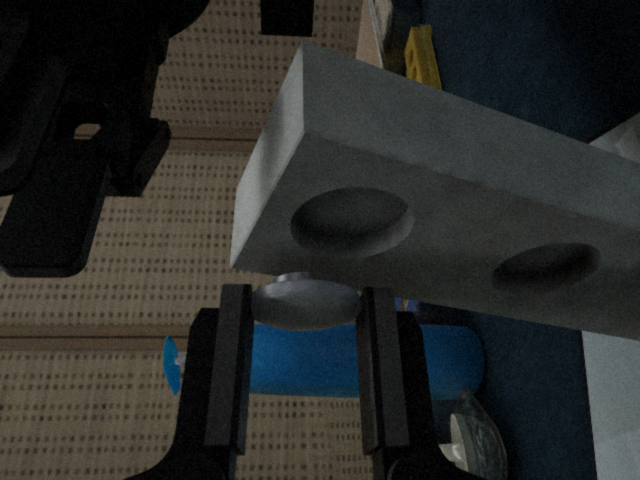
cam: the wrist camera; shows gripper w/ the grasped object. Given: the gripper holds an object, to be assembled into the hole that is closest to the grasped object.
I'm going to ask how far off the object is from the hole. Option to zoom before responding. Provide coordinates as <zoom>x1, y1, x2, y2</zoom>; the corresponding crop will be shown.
<zoom>170, 110, 470, 410</zoom>
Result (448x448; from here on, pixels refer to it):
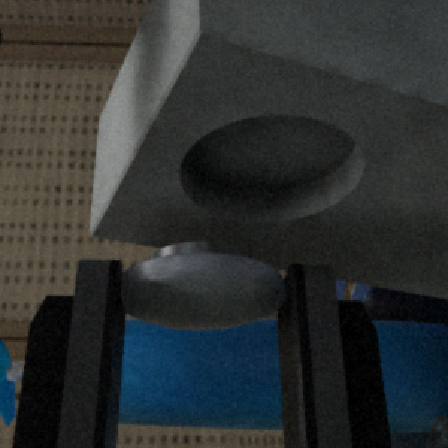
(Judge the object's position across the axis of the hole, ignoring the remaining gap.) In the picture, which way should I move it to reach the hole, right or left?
right
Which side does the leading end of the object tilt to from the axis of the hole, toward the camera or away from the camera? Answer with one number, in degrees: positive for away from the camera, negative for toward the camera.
-6
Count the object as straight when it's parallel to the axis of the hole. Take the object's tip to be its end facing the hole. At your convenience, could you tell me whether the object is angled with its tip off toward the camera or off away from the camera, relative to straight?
Toward
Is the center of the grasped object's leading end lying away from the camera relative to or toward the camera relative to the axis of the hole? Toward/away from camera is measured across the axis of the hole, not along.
Away
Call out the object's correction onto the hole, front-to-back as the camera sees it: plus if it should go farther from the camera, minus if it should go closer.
-17 mm
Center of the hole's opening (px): [271, 174]
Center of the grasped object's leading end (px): [201, 262]
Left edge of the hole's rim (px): [179, 178]
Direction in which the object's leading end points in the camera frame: [-0.02, -0.89, 0.46]
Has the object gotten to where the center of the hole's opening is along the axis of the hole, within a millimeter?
No
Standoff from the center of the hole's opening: 7 mm
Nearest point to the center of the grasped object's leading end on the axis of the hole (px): [274, 208]
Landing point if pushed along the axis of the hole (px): [200, 230]
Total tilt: 6 degrees
